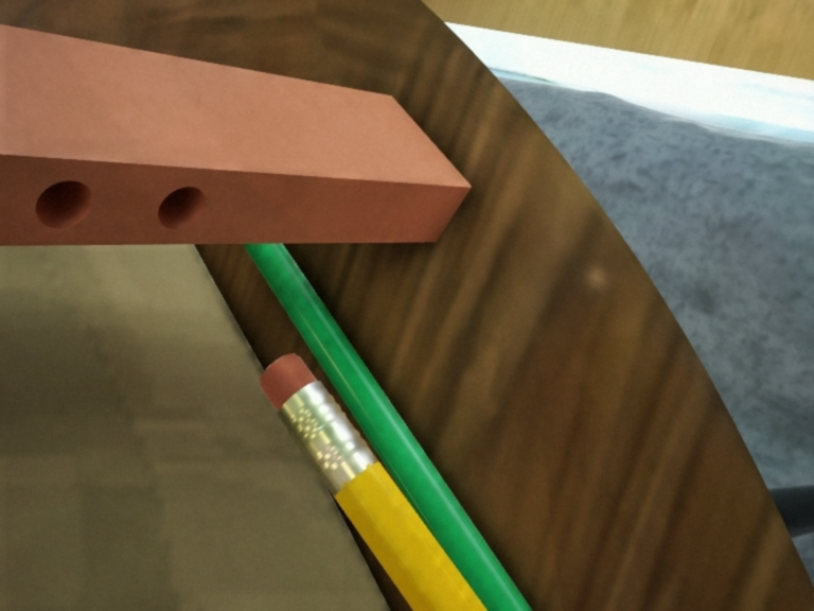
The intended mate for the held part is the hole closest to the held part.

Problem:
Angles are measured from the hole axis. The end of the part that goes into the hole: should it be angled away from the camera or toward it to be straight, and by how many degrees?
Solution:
Away from the camera, 12.3°
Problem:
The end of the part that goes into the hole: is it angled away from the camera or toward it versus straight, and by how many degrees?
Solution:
Toward the camera, 12.3°
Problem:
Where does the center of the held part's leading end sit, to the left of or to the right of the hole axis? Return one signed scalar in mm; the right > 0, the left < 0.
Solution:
0.3
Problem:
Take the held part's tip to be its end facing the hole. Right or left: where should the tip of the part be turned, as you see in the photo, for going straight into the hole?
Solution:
right
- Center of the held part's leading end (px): (275, 366)
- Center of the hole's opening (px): (182, 208)
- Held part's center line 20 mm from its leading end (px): (363, 488)
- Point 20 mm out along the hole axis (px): (234, 299)
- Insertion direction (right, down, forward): [-0.52, -0.71, 0.47]
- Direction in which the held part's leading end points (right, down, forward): [-0.60, -0.75, 0.26]
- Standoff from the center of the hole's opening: 32.9 mm
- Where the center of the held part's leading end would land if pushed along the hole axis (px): (183, 206)
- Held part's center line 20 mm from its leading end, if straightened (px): (347, 490)
